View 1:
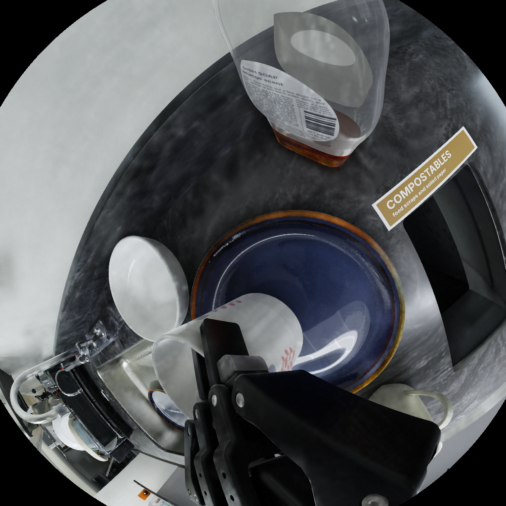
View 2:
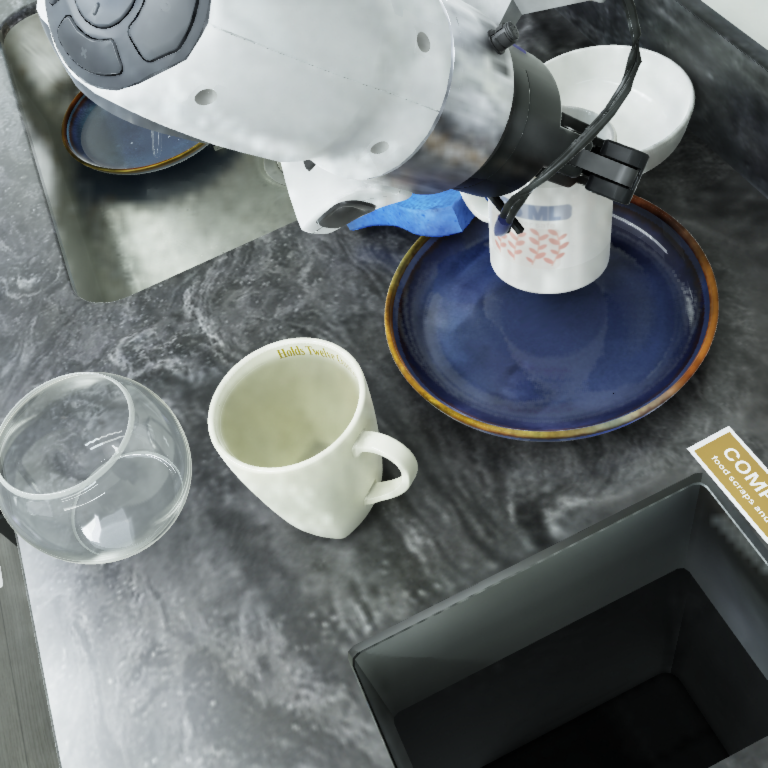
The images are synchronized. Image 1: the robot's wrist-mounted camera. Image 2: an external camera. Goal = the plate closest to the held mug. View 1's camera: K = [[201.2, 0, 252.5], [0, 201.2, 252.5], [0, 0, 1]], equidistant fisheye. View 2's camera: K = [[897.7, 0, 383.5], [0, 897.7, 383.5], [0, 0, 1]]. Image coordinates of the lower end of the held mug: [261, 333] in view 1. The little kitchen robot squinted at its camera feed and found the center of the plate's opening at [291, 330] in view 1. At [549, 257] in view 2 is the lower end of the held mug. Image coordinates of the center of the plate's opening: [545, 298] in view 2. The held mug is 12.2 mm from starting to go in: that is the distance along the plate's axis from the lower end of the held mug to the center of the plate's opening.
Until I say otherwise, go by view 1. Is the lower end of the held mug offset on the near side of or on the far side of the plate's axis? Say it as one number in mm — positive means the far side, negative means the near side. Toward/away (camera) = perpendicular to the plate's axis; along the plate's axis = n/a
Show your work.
View 1: leading end at [261, 333], plate at [291, 330]
View 2: leading end at [549, 257], plate at [545, 298]
Let g be the gap along the axis, d the offset away from view 1's camera, and s the offset to the right in view 1
s ≈ -25.4 mm
In view 1 it looks 10.4 mm out along the axis: 0.5 g + 0.86 d + 0.11 s = 10.4
In view 2 it looks 4.2 mm across the axis (right is positive): -0.89 d - 0.45 s = 4.2
Solving: g = 12.4 mm, d = 8.1 mm
Final answer: 8.1

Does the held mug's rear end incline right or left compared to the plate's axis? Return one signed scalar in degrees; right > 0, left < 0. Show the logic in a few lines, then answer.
Leading end at [261, 333]
50 mm back along its center line: [232, 359]
If it were straight, that would be at [243, 364]
The difference has a component of 12.0 px left
At about 1.32 px/mm, that's 12.0 / 1.32 = 9.1 mm
Its rear end leans asin(9.1 / 50) = 10° that way, so its leading end points right
Final answer: -10
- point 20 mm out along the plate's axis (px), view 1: [288, 340]
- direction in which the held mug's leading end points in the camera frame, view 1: [0.48, -0.09, 0.87]
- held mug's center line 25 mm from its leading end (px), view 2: [549, 228]
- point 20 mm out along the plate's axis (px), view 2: [544, 279]
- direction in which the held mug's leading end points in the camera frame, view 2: [0.12, 0.70, 0.70]
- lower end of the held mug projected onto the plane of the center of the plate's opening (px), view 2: [549, 269]
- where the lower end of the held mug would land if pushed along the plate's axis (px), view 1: [265, 327]

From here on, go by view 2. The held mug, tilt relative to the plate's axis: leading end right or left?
left

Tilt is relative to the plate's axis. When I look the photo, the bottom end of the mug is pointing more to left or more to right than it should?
left
